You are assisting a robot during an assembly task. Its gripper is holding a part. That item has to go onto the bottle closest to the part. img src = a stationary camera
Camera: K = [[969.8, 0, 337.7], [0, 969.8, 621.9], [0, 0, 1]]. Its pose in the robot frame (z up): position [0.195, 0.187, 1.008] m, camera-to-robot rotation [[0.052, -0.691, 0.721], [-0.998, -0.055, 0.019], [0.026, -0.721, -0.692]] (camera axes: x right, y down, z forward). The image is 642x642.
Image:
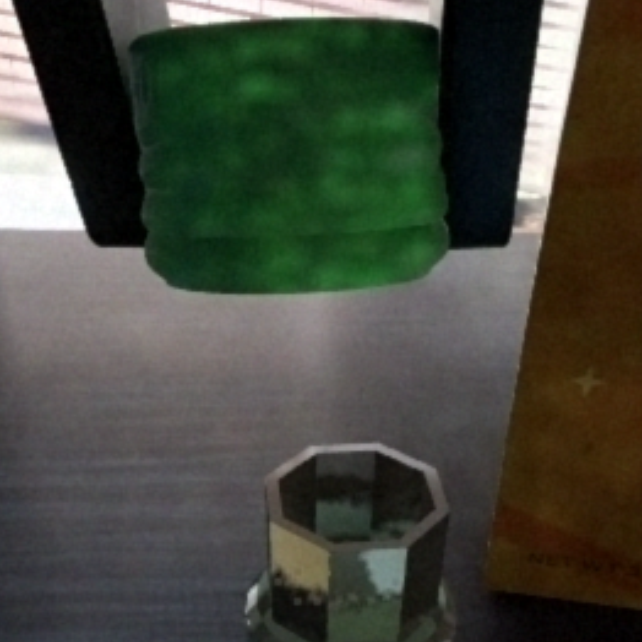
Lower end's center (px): (299, 275)
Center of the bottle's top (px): (356, 494)
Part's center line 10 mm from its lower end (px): (292, 148)
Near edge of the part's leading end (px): (290, 297)
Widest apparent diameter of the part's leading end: 294 px
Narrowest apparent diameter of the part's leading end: 37 px
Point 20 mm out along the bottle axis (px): (364, 321)
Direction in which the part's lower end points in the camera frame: [0.04, 0.89, 0.45]
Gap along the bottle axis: 25.9 mm
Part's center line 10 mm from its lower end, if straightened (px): (299, 154)
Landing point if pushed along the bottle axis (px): (299, 513)
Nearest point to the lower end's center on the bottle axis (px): (367, 260)

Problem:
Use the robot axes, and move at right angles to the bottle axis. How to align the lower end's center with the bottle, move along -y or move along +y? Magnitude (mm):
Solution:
-y, 5.8 mm

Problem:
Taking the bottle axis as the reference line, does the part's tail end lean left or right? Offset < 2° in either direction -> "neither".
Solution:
Left

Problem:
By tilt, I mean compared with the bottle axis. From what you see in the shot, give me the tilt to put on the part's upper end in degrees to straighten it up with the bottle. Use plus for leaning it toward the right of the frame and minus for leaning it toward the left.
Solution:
3.8°

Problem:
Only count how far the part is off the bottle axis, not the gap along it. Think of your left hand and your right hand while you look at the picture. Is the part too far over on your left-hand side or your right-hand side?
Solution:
It's too far over on the left-hand side.

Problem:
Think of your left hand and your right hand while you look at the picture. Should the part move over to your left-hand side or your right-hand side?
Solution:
It should move over to the right-hand side.

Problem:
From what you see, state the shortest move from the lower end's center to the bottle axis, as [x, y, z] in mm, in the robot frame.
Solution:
[3.9, -5.8, 0.0]

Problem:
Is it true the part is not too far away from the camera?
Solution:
Yes

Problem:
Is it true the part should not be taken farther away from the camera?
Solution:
No

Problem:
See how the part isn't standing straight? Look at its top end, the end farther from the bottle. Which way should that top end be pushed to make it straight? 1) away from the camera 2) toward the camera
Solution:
2

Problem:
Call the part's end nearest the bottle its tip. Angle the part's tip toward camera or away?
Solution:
away

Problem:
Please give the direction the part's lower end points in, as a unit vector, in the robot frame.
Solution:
[-0.29, -0.08, -0.95]

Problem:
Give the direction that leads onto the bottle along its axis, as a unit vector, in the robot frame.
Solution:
[0.00, 0.00, -1.00]
